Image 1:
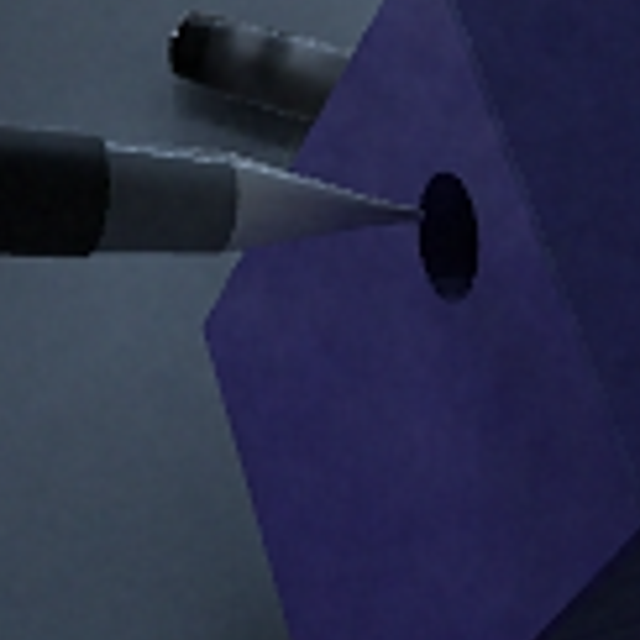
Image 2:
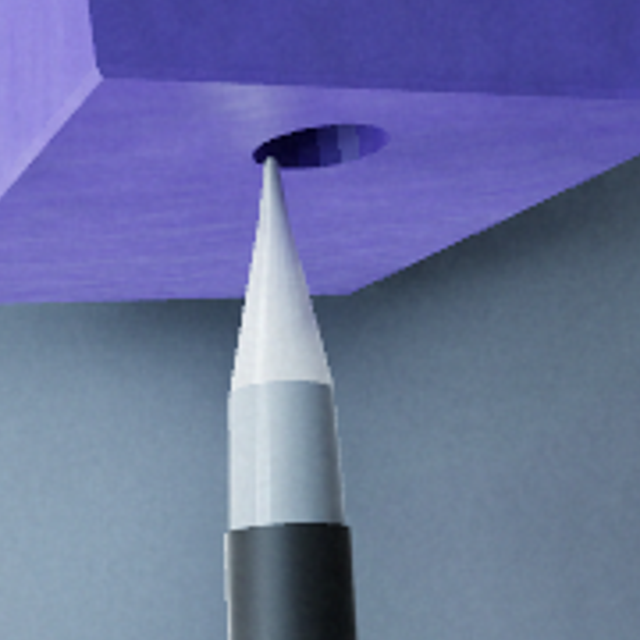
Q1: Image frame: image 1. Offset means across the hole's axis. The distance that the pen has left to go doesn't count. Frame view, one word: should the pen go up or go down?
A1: down

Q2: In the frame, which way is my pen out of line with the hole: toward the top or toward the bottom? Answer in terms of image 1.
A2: top

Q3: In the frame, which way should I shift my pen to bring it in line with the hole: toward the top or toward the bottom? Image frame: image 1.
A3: bottom

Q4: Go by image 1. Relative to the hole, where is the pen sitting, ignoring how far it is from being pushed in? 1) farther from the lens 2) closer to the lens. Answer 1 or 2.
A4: 1

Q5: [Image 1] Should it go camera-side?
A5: Yes.

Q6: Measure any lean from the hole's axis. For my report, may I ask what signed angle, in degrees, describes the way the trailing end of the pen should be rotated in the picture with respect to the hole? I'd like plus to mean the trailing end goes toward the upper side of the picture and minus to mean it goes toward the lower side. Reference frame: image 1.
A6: -7°

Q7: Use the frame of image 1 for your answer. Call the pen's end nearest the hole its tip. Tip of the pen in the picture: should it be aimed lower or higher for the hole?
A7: higher

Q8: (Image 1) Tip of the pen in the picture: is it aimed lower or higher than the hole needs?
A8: lower
